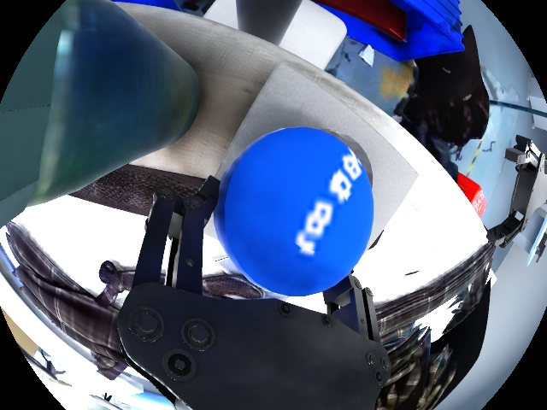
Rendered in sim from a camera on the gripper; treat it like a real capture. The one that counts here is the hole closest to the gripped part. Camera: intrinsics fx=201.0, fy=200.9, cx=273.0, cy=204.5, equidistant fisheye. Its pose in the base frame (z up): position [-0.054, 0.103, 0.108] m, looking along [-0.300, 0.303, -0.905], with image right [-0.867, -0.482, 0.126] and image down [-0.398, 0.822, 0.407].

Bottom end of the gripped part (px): [285, 212]
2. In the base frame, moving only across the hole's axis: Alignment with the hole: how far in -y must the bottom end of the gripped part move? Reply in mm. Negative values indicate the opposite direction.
16
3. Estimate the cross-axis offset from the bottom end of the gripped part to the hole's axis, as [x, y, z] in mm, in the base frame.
[-22.0, -15.9, 0.0]
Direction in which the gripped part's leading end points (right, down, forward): [-0.35, -0.01, 0.94]
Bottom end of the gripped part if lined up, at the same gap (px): [334, 204]
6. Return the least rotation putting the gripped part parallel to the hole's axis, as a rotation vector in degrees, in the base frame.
[-27, 2, 0]
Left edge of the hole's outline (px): [259, 193]
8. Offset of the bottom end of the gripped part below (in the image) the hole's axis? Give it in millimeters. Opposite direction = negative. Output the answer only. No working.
3
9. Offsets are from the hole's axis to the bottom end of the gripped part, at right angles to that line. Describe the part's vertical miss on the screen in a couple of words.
Too far down
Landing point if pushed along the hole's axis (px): [279, 197]
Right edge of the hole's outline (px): [372, 189]
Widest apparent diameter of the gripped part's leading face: 137 px
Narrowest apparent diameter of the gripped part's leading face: 126 px
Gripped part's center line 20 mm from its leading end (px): [304, 214]
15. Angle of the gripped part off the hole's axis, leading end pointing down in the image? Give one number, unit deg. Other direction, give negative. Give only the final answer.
22.2
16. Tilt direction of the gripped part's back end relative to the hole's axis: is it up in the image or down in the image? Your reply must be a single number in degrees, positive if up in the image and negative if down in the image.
22.2
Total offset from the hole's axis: 27 mm
